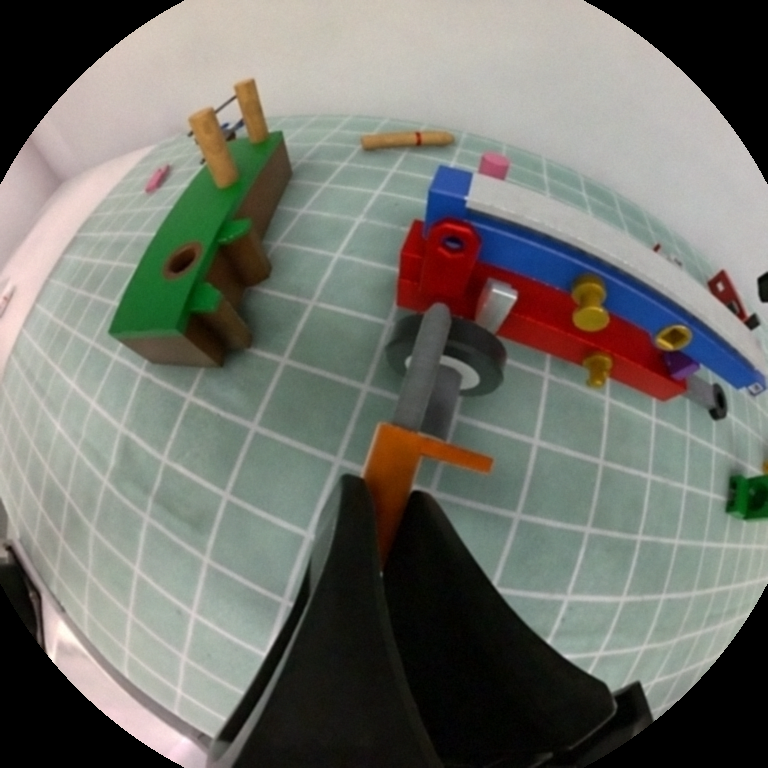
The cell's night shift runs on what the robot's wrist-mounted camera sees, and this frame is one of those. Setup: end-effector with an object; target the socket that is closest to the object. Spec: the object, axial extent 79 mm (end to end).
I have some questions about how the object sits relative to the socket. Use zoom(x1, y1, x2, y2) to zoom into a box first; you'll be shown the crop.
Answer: zoom(310, 190, 570, 450)
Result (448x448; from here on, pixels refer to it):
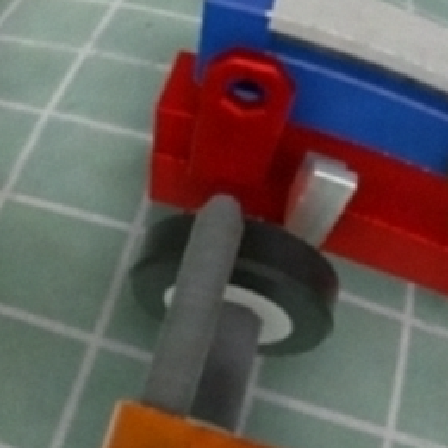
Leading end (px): (226, 200)
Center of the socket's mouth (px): (245, 98)
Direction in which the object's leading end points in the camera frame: [0.31, -0.94, 0.16]
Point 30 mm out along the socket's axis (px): (214, 210)
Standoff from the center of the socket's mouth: 29.2 mm
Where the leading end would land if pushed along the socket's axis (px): (254, 91)
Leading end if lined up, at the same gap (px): (215, 206)
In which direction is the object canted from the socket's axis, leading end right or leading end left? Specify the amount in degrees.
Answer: 1° right
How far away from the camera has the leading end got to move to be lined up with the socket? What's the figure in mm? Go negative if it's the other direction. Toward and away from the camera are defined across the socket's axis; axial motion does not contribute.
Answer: 2.6
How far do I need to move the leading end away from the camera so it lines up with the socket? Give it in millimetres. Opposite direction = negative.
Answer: 2.6
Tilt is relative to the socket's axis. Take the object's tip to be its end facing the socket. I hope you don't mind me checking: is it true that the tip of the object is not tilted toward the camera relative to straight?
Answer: No
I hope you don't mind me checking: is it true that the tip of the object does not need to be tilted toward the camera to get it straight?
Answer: Yes
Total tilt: 9°
